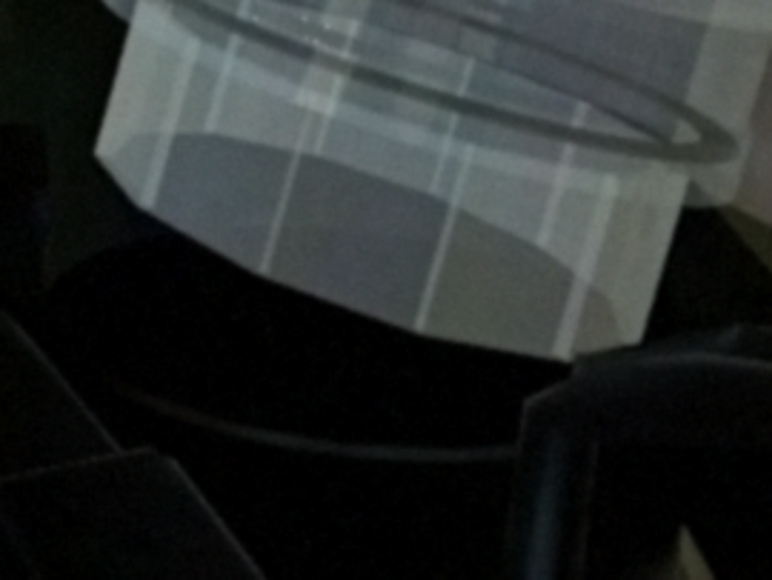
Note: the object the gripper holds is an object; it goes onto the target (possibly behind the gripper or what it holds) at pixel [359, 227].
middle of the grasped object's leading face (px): (348, 321)
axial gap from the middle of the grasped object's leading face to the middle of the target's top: 8 mm
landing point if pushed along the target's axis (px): (372, 240)
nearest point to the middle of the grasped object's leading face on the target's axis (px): (335, 307)

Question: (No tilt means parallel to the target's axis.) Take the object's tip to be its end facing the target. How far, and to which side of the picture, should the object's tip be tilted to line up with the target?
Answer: 14° to the right

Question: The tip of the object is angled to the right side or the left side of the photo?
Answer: It is angled to the left side.

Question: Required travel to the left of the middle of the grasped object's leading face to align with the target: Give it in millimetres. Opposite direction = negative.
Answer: +1

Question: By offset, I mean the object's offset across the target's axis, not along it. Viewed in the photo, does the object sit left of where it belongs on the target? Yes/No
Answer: No

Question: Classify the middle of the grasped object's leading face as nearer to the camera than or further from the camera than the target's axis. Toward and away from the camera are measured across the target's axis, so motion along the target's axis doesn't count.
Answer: nearer

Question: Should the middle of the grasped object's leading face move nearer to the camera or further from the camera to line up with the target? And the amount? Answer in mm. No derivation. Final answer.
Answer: further, 3 mm
